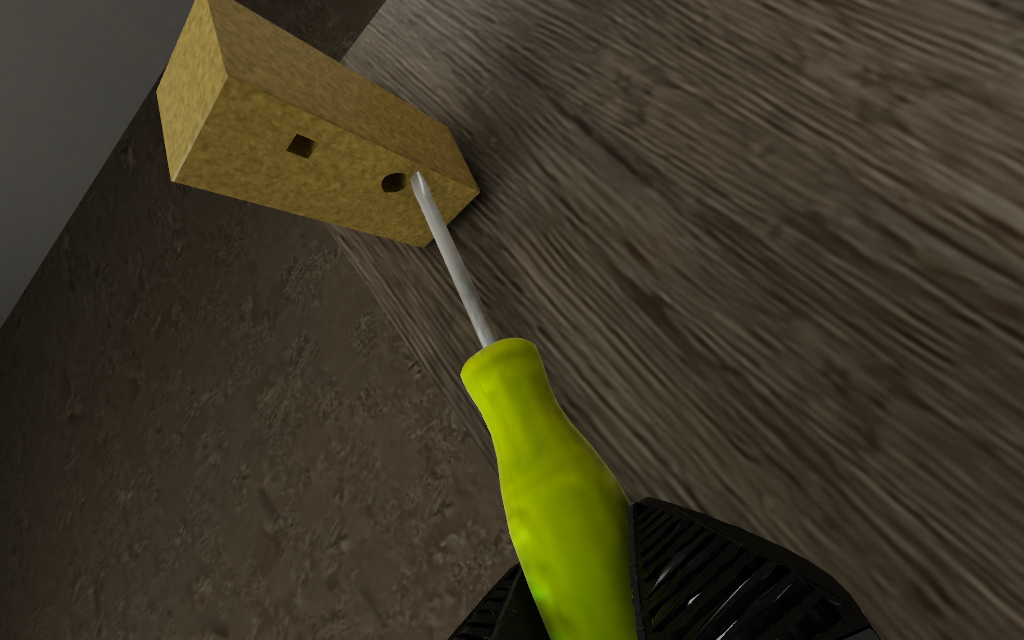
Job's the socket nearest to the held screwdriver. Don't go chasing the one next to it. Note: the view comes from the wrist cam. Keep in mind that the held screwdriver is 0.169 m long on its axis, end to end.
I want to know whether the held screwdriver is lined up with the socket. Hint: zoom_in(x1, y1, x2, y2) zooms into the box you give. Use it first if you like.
zoom_in(350, 120, 500, 270)
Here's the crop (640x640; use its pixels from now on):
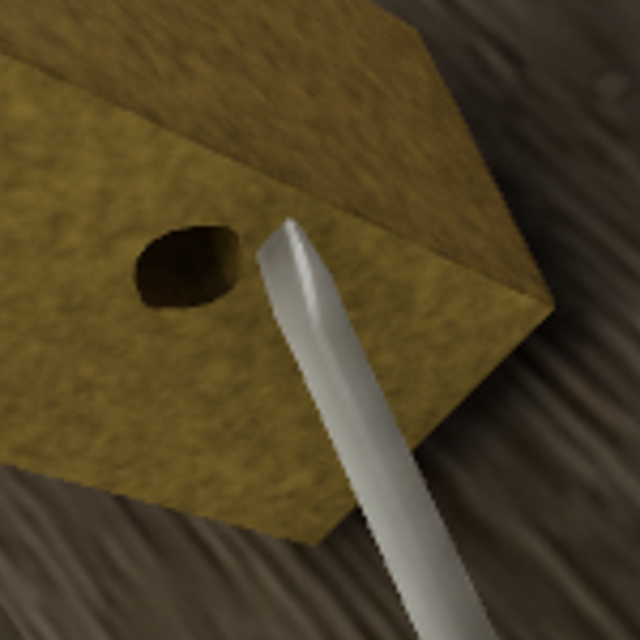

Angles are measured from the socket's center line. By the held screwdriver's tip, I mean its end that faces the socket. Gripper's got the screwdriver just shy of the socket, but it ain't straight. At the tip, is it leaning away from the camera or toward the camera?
Away

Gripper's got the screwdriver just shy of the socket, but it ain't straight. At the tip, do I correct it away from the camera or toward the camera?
Toward

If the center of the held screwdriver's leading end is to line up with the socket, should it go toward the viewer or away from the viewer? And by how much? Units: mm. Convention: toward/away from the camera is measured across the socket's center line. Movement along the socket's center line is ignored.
away, 4.2 mm

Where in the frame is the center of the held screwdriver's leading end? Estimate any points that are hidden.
(276, 237)

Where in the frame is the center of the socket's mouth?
(190, 268)

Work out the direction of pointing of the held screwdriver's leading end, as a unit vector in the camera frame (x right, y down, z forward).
[-0.40, -0.80, 0.45]

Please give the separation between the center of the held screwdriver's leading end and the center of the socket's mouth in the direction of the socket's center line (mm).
3.9 mm

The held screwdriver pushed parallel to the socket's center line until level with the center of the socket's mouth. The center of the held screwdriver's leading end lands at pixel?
(260, 202)

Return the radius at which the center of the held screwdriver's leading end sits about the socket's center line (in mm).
8.6 mm
